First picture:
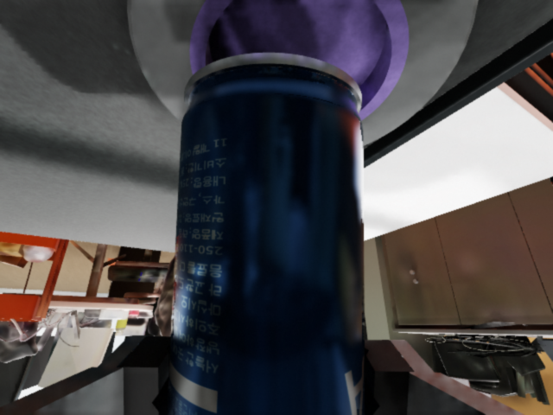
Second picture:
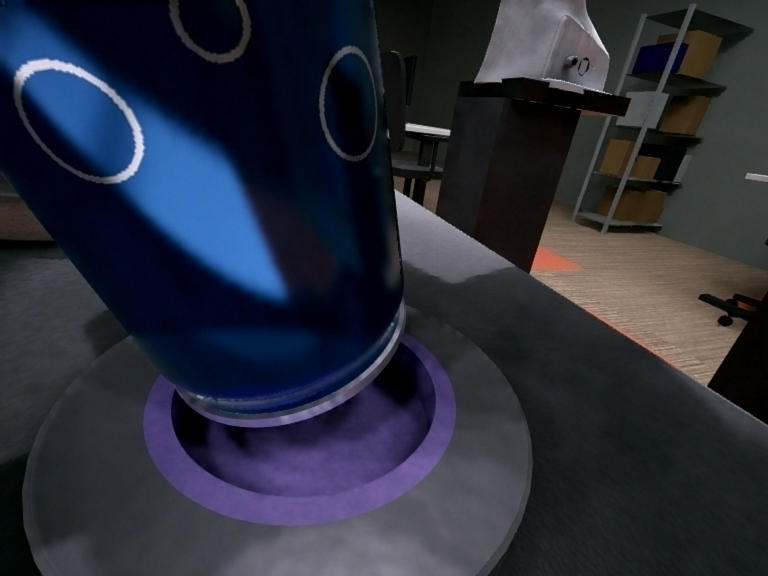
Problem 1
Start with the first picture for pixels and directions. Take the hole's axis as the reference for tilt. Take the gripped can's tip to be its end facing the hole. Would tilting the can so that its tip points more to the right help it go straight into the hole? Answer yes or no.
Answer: no
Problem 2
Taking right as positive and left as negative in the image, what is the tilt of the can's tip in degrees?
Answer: 2.0°
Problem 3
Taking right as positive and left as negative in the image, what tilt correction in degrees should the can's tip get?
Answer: -2.0°
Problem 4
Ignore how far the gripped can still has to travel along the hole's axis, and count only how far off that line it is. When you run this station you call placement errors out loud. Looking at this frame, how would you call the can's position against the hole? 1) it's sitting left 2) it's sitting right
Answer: 1
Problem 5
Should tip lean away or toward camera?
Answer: away
